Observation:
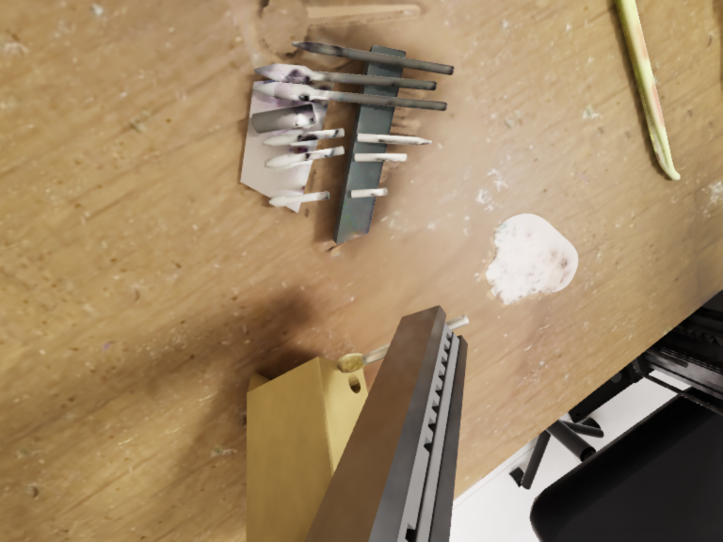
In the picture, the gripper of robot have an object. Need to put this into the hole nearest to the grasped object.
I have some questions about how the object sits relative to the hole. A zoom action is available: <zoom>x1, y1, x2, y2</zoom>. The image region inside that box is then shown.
<zoom>290, 280, 420, 410</zoom>
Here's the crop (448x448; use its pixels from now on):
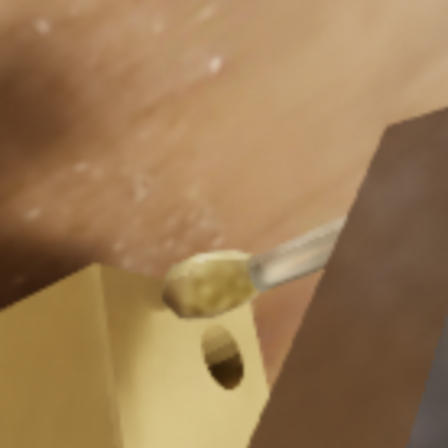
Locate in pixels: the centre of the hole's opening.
[222, 356]
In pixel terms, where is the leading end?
[170, 299]
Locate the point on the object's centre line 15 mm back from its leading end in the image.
[293, 249]
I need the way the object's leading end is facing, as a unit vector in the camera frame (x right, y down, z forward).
[-0.77, 0.44, 0.46]
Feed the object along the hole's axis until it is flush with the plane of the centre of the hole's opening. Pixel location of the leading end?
[157, 305]
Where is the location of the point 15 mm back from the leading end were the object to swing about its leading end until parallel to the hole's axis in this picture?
[295, 239]
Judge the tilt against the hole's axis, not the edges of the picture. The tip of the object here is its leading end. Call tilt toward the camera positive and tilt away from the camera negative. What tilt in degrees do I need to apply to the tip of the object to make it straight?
+4°
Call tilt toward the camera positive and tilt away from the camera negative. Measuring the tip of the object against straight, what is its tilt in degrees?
-4°
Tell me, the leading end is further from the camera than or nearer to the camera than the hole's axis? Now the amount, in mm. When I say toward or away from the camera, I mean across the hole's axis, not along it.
Nearer, 7.2 mm
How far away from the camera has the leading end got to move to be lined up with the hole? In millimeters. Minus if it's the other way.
7.2
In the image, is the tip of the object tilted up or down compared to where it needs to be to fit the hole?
up
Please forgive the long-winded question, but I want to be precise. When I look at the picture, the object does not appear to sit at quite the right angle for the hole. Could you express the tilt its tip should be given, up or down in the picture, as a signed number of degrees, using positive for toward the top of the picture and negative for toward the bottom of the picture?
-3°
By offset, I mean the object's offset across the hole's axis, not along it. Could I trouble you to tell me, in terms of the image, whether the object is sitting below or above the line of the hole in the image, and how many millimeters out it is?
Above, 7.0 mm
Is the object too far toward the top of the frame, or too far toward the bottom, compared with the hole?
Too far toward the top
